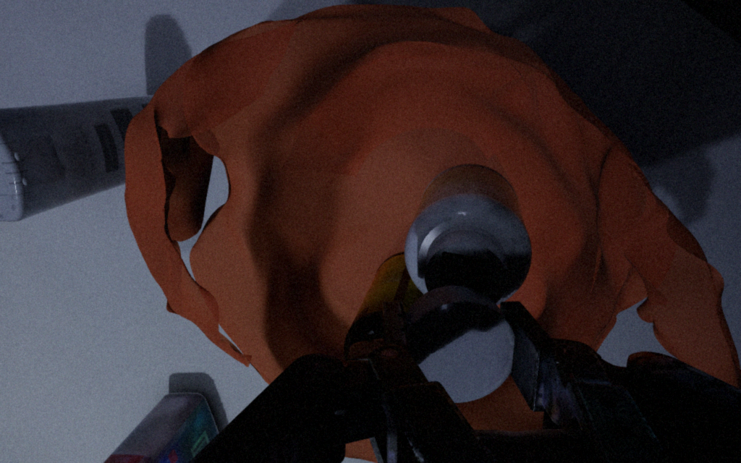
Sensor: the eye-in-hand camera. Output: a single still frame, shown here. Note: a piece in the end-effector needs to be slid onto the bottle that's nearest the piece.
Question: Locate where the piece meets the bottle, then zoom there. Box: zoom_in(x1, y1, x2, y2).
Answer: zoom_in(370, 200, 550, 380)
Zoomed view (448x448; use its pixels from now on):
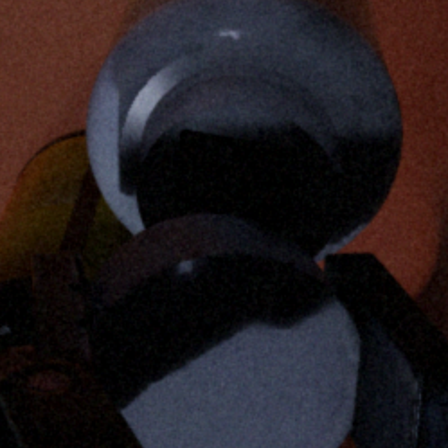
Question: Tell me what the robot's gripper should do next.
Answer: Tilt the piece's tail end 13° to the left and 4° further from the camera, pivoting on its leading end. Shift the piece 3.9 mm to the right and 12.9 mm nearer to the camera. Then slide it straight on.
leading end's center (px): [201, 325]
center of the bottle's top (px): [236, 198]
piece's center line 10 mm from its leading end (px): [214, 360]
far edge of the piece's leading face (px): [196, 429]
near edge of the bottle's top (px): [243, 105]
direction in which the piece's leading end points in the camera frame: [-0.01, -0.29, 0.96]
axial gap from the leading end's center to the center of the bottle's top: 17.6 mm
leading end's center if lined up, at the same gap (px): [233, 252]
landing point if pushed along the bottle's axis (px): [206, 266]
